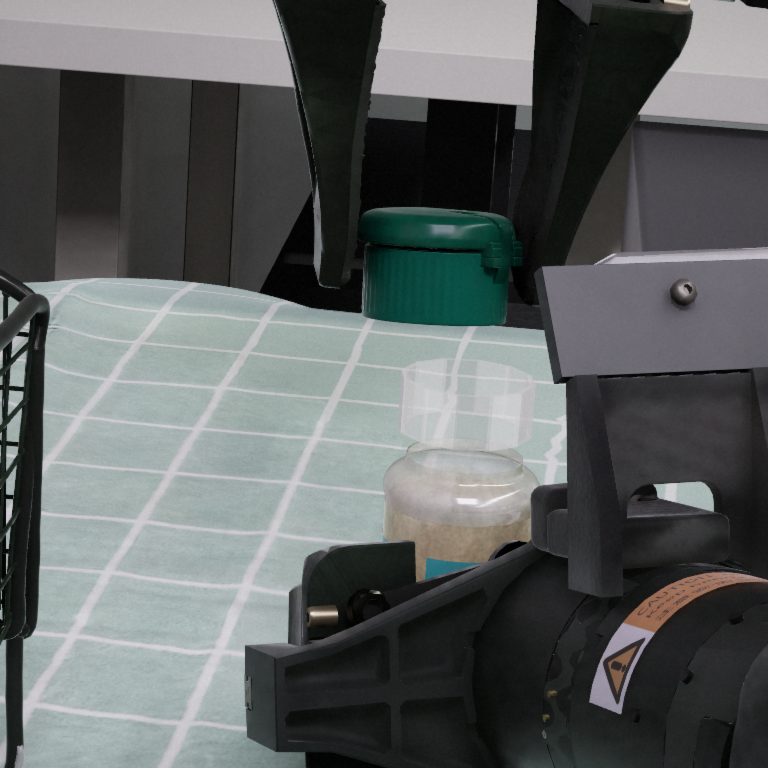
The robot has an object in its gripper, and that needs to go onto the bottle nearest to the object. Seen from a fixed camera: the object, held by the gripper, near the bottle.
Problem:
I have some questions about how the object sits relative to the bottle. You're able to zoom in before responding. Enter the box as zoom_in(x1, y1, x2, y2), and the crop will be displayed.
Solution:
zoom_in(270, 150, 620, 500)
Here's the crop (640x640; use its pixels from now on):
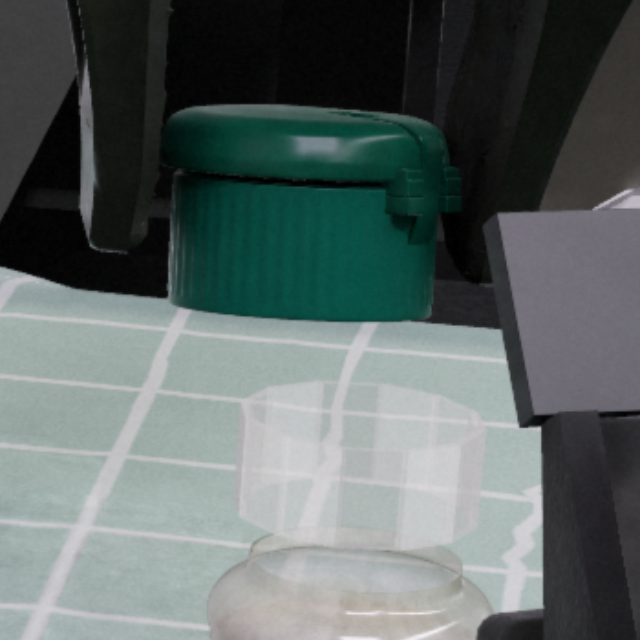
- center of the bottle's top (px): [362, 415]
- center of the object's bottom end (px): [299, 310]
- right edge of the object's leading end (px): [431, 316]
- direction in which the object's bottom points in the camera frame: [-0.05, 0.99, 0.11]
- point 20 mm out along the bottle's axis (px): [374, 262]
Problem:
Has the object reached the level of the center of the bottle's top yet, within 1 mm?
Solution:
no
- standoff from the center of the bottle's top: 12.8 mm
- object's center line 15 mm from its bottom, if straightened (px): [307, 194]
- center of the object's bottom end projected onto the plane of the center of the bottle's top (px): [292, 407]
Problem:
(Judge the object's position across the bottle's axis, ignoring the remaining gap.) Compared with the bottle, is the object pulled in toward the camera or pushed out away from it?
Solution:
Pushed out
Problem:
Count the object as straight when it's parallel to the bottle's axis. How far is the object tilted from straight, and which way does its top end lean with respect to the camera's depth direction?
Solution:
10 degrees, top end away from the camera
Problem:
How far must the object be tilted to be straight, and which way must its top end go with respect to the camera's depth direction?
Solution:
10 degrees, top end toward the camera
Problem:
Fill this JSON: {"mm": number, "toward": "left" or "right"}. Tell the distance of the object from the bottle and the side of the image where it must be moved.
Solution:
{"mm": 8.9, "toward": "right"}
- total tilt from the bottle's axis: 10°
